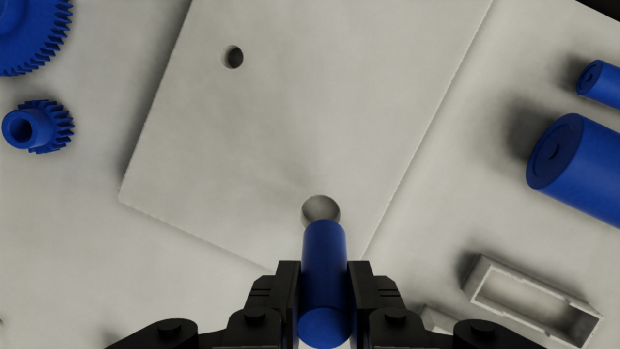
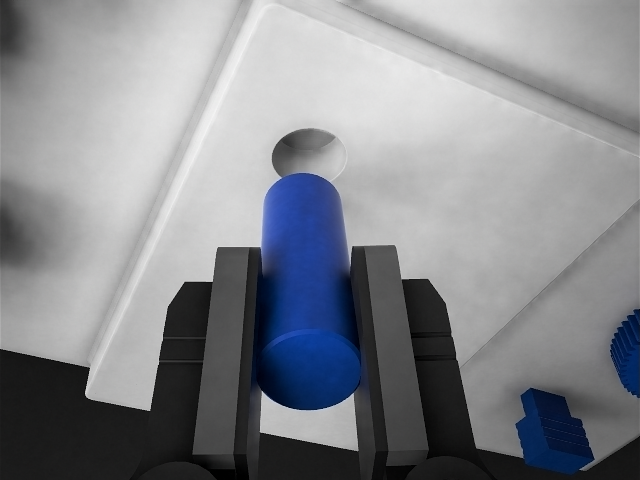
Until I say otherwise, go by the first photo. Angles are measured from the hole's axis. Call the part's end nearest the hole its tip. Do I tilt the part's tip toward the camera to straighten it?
No.
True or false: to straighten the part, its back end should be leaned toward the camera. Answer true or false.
true
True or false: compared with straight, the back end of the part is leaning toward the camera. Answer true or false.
false
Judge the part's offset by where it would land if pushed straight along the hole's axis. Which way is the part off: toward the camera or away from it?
Away from the camera, 3.3 mm.
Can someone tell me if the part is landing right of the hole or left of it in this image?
It's landing right of it.
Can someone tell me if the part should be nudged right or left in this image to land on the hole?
It should be nudged left.
